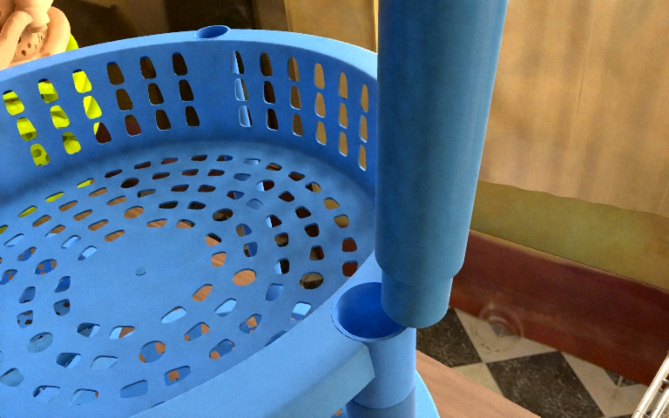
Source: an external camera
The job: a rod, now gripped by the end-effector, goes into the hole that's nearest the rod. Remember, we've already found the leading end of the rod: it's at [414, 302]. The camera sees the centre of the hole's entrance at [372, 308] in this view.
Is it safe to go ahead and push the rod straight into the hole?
Not yet. Tilt the rod's upper end 4° left and 3° farther from the camera, pivoting on its lower end. Shift the rod 11.0 mm left and 1.3 mm farther from the camera. Then guide it straight in.

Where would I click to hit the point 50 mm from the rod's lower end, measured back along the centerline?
[429, 142]

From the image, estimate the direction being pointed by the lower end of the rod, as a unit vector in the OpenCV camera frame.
[0.03, 0.75, 0.66]

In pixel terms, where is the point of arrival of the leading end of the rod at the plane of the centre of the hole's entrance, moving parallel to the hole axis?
[414, 311]
